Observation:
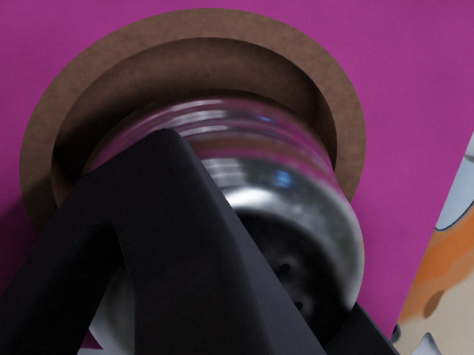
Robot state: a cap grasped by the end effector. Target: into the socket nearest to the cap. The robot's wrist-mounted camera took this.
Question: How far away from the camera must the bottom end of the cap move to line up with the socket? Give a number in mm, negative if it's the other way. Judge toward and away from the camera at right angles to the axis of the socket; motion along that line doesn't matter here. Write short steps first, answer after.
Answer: Leading end at (207, 198), socket at (197, 165)
Gap along the axis ≈ 1.5 mm
Pushed straight in, it lands at (205, 191)
Its miss has a component of 27.1 px away from the camera
Scale that way ≈ 6.32 px/mm
Offset = 27.1 / 6.32 = 4.3 mm
Answer: -4.3
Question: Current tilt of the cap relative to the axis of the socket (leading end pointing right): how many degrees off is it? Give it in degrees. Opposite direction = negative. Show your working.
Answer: Leading end at (207, 198)
10 mm back along its center line: (217, 246)
If it were straight, that would be at (219, 244)
The difference has a component of 3.0 px left
At about 8.2 px/mm, that's 3.0 / 8.2 = 0.4 mm
Its rear end leans asin(0.4 / 10) = 2° that way, so its leading end points right
Answer: +2
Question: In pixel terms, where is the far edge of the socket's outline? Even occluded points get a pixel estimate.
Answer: (226, 273)
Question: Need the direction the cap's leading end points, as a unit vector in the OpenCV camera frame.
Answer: [-0.17, -0.52, 0.83]
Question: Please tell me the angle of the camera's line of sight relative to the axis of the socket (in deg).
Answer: 34
